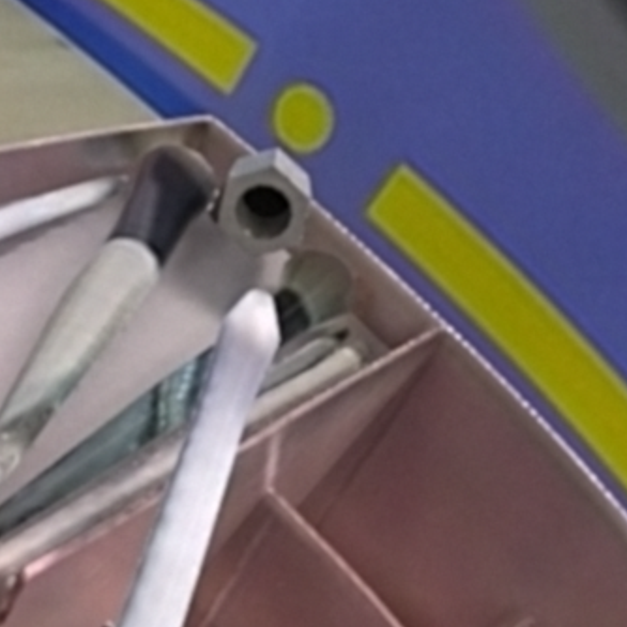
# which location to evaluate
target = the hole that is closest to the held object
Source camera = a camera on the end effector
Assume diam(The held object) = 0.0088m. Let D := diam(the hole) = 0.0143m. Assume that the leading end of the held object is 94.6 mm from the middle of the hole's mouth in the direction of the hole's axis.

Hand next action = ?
Swing the held object's back end 9 degrees to the right and 26 degrees toward the top of the picture, pivoting on its leading end. Move the held object 2.3 mm to the left and 2.6 mm toward the bottom of the picture. Then guide it straight in.
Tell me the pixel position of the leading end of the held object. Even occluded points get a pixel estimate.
(259, 299)
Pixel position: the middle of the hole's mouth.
(263, 212)
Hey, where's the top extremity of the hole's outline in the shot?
(264, 183)
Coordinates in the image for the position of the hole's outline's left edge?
(234, 210)
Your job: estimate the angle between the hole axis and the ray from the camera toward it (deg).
10 degrees
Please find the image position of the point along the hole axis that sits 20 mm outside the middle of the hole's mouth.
(260, 226)
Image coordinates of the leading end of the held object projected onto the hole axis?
(243, 315)
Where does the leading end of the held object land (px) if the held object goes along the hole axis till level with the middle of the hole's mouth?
(273, 202)
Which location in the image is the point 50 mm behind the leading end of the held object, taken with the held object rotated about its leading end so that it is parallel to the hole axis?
(239, 431)
